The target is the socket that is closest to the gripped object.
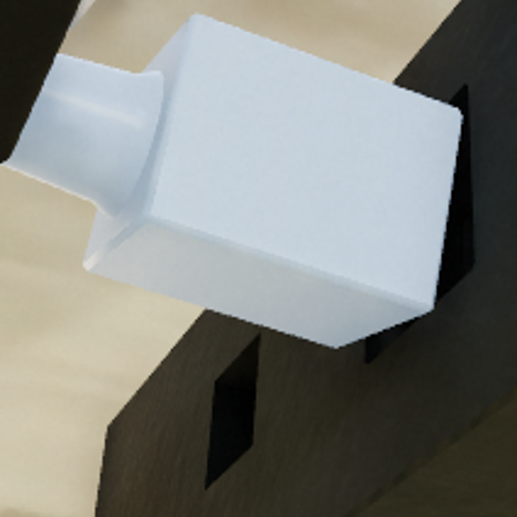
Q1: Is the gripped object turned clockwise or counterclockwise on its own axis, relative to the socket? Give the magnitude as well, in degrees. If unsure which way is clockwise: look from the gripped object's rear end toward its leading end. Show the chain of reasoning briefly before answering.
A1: Across its leading end, its midline runs from (383, 333) to (415, 140)
Matched to the socket, that would run from (397, 324) to (402, 151)
So it's rolled about 16° clockwise
Answer: clockwise, 16 degrees

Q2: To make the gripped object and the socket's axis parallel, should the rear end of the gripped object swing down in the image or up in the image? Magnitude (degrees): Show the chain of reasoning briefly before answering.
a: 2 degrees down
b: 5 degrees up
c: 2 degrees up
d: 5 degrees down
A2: Leading end at (400, 234)
30 mm back along its center line: (159, 153)
If it were straight, that would be at (157, 160)
The difference has a component of 7.4 px up in the image
At about 9.08 px/mm, that's 7.4 / 9.08 = 0.8 mm
Its rear end leans asin(0.8 / 30) = 2° that way, so its leading end points down in the image
Answer: a

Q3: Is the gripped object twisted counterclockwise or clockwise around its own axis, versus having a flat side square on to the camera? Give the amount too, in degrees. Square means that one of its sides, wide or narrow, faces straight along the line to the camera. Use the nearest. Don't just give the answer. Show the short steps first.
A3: Across its leading end, its midline runs from (383, 333) to (415, 140)
Square to the camera, that would run from (367, 333) to (432, 135)
So it's rolled about 22° counterclockwise
Answer: counterclockwise, 22 degrees
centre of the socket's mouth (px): (415, 225)
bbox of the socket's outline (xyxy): [364, 80, 474, 368]
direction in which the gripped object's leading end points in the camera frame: [0.92, 0.32, 0.24]
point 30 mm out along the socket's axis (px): (171, 150)

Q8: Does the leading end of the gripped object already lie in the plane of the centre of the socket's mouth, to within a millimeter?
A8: yes
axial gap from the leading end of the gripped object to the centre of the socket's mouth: 0.9 mm
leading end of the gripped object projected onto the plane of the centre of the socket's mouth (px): (407, 236)
